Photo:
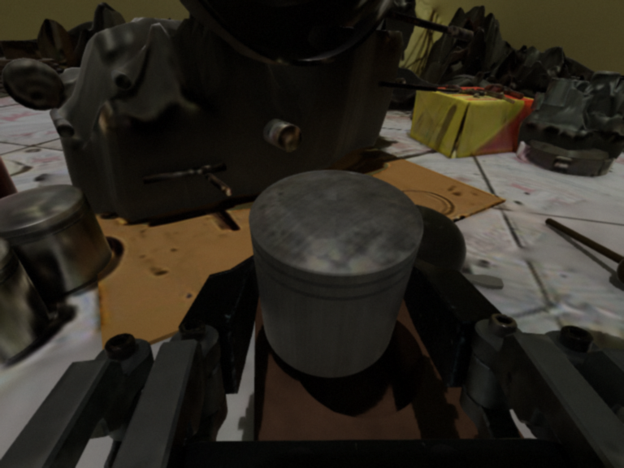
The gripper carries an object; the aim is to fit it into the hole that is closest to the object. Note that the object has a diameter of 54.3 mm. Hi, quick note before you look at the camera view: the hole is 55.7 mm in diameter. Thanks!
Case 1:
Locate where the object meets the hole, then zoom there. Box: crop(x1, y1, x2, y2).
crop(200, 110, 540, 450)
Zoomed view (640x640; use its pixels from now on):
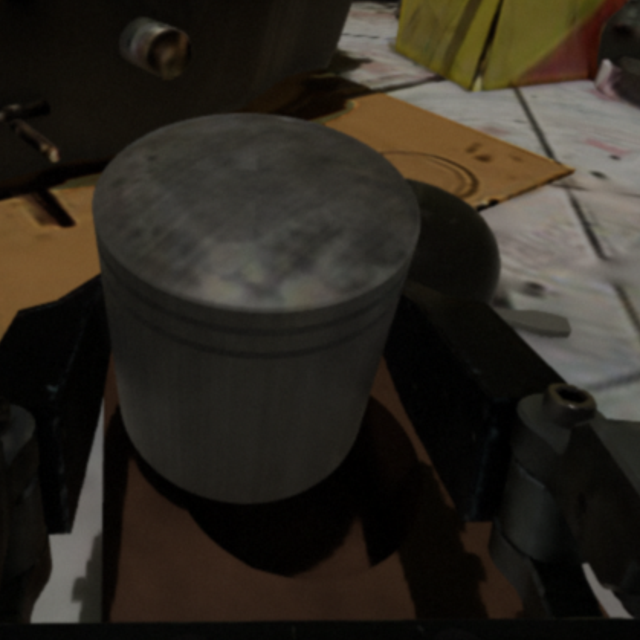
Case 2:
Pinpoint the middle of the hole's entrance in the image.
(295, 453)
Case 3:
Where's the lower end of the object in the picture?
(240, 385)
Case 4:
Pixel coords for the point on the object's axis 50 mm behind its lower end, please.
(253, 209)
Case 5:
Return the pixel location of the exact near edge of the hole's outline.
(286, 578)
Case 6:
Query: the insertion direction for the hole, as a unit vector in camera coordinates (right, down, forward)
[-0.03, 0.85, 0.53]
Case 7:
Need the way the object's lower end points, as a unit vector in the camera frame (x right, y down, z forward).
[-0.01, 0.77, 0.64]
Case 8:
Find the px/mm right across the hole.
4.5
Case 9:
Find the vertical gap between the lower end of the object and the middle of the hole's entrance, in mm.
12.3 mm
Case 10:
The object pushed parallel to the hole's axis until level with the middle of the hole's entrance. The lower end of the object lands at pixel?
(237, 422)
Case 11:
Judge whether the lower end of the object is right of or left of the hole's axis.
left
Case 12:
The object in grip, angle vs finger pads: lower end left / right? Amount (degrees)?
0°
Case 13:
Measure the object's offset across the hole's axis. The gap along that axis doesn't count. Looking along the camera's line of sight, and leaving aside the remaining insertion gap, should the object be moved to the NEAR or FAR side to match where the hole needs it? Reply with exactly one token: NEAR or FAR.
NEAR
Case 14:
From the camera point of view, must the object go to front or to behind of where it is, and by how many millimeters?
To front, 6.1 mm
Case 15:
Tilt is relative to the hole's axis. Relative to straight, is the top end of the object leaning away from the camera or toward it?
It leans 8 degrees toward the camera.
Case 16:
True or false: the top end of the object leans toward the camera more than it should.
True
